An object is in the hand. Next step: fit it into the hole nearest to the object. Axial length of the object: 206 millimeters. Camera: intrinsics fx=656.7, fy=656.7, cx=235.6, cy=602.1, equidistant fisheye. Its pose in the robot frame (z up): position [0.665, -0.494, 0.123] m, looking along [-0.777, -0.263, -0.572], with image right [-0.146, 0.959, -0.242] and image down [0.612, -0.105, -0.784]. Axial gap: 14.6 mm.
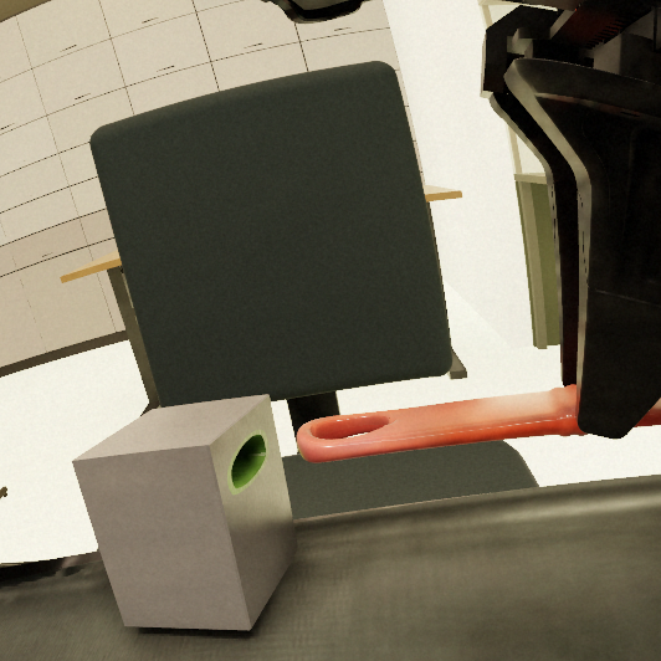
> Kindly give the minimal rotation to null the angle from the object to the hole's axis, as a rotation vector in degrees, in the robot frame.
[-4, 1, -3]
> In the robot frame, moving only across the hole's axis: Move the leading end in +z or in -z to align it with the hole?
-z
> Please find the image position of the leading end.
[299, 442]
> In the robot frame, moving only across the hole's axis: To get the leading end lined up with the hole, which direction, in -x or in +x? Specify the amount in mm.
0 mm
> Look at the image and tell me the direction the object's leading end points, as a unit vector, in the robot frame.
[-0.14, -0.99, -0.08]
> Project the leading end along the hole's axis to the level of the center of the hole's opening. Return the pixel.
[245, 447]
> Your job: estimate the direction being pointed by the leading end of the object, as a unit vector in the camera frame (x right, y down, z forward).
[-0.91, 0.08, 0.41]
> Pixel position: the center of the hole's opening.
[249, 459]
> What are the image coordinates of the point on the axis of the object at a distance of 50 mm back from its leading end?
[497, 414]
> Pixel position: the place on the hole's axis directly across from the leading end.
[301, 456]
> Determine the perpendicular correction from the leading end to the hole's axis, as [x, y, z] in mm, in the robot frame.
[0.0, 0.0, -3.8]
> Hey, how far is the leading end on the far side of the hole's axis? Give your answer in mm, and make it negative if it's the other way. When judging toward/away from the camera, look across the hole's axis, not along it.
-2
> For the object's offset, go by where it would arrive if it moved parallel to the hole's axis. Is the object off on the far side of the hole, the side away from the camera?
No
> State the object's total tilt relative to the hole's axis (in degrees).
5°
